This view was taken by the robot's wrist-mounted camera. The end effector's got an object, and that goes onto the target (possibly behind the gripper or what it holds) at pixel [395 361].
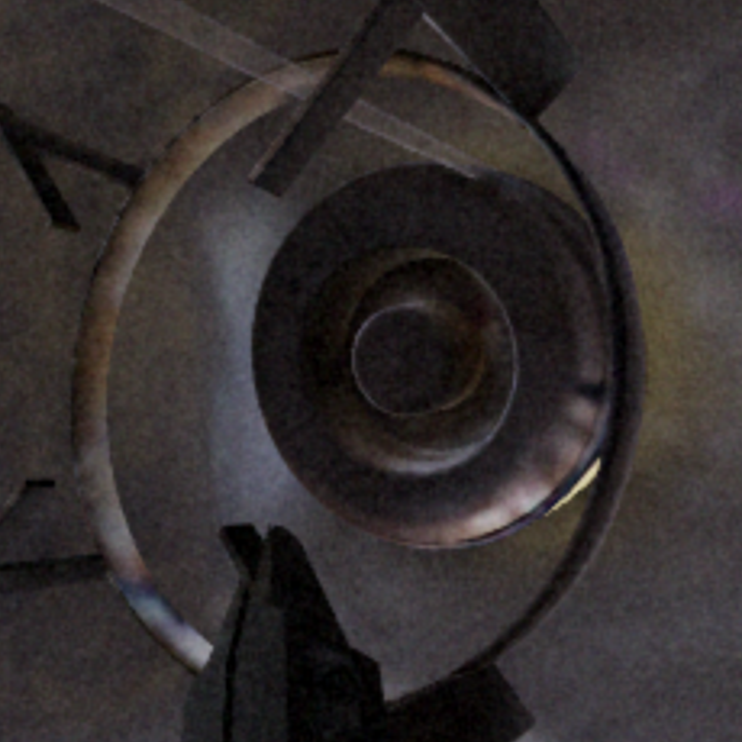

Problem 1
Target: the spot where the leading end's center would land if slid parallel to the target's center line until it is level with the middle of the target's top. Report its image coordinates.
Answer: (396, 360)

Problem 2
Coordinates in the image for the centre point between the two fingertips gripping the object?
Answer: (269, 528)

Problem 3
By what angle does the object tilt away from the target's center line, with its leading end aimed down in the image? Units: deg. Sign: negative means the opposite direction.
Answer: 12

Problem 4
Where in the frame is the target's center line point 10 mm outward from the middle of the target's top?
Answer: (382, 364)

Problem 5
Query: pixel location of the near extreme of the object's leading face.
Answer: (641, 312)

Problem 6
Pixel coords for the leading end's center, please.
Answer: (294, 380)
